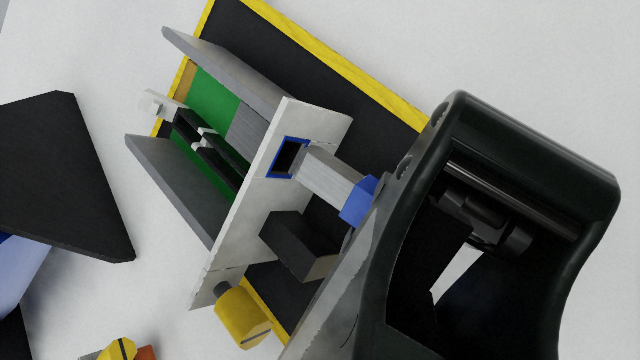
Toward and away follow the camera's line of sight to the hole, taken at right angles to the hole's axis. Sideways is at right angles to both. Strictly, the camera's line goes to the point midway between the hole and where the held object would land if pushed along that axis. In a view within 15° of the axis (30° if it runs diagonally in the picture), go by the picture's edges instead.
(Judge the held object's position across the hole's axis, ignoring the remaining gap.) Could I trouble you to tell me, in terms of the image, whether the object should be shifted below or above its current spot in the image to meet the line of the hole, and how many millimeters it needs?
Below, 3.1 mm

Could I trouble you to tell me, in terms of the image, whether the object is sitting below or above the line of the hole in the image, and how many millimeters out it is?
Above, 3.1 mm

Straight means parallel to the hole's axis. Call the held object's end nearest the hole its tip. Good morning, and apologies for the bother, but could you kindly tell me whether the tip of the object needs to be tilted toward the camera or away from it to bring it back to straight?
Away

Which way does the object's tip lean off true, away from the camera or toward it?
Toward

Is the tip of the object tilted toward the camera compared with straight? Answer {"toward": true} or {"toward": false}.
{"toward": true}

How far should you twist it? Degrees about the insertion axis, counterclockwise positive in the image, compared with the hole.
-12

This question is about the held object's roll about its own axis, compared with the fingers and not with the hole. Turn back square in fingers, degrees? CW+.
+13°
